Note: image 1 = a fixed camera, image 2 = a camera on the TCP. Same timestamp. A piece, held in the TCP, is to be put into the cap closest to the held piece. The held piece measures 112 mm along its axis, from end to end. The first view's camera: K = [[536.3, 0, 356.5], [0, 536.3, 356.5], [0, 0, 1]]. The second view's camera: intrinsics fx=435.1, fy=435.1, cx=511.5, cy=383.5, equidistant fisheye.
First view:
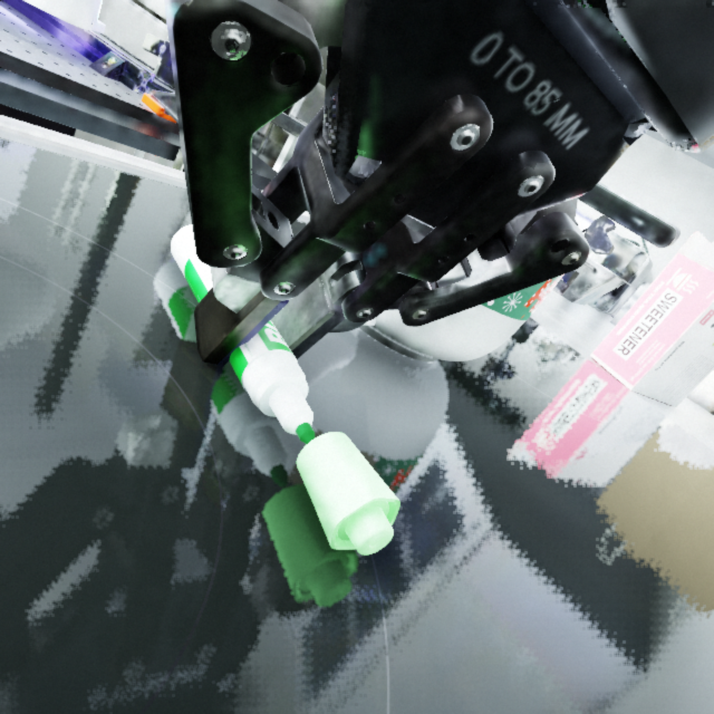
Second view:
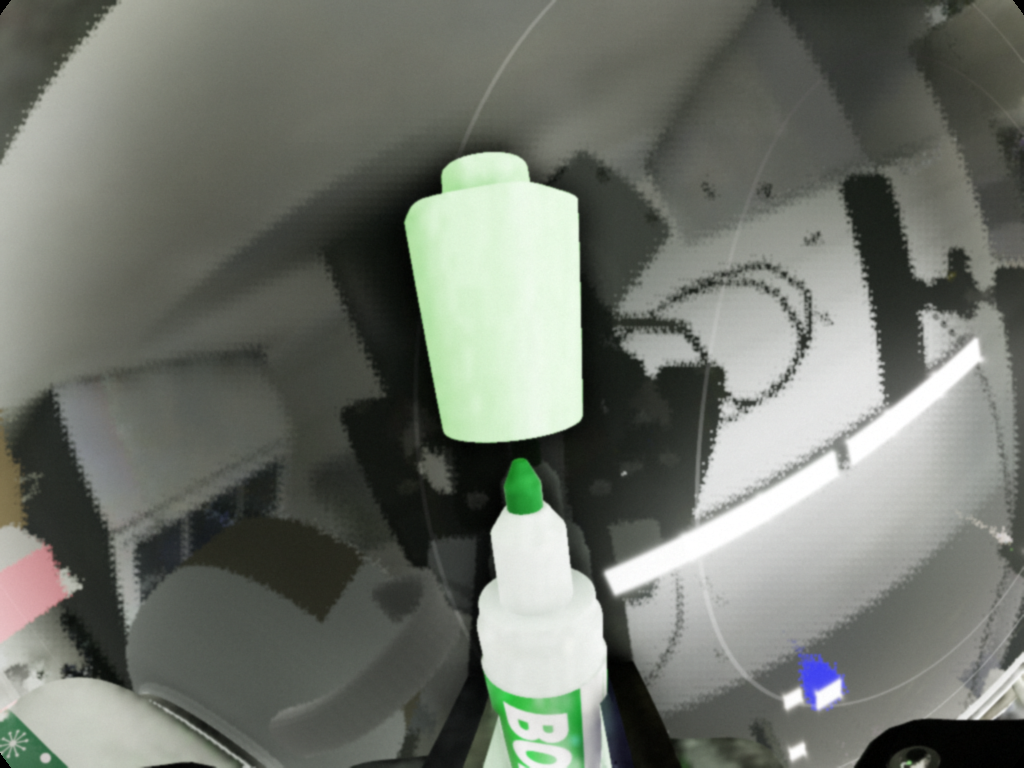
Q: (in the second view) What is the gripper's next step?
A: It's lined up and straight, so slide it straight in.
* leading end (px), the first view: (312, 444)
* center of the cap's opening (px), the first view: (323, 453)
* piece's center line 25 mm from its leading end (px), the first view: (276, 384)
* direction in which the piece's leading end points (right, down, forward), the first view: [0.47, 0.60, -0.64]
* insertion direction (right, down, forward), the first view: [0.47, 0.60, -0.65]
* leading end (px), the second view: (519, 459)
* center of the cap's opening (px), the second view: (512, 421)
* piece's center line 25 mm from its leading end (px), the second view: (540, 627)
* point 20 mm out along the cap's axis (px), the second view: (530, 576)
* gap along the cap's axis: 4.9 mm
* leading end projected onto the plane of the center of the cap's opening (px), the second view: (514, 418)
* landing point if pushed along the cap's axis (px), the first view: (320, 457)
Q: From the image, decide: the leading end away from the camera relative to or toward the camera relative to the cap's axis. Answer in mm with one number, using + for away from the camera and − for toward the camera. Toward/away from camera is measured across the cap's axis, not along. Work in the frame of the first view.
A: +0.9
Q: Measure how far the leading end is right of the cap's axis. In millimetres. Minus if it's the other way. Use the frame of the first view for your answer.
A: -1.3
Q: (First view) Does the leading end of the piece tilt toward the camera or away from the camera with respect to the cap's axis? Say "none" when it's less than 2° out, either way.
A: none
